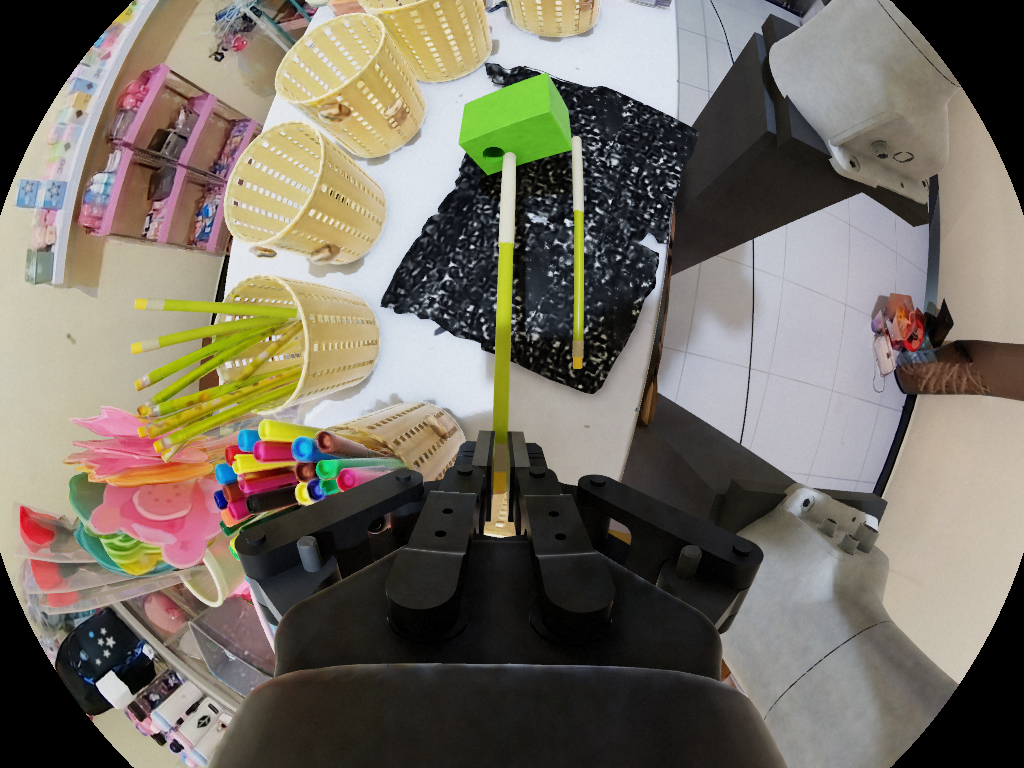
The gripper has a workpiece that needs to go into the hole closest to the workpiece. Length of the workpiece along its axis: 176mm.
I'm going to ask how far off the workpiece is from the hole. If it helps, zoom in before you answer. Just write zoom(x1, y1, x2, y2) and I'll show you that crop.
zoom(460, 120, 560, 220)
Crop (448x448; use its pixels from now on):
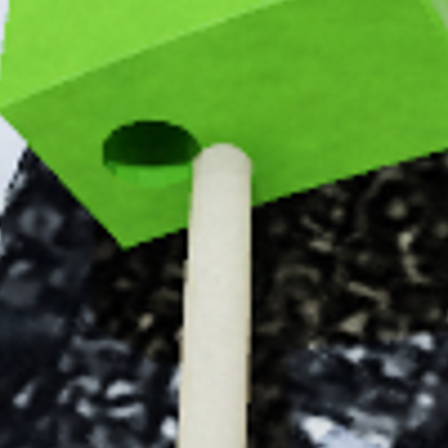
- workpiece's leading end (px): (223, 158)
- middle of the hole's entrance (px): (151, 154)
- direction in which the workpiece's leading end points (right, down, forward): [0.02, -0.98, 0.18]
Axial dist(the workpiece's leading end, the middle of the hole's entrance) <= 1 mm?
yes
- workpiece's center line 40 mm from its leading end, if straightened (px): (214, 398)
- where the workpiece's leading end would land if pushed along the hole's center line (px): (223, 155)
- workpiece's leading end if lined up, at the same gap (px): (151, 156)
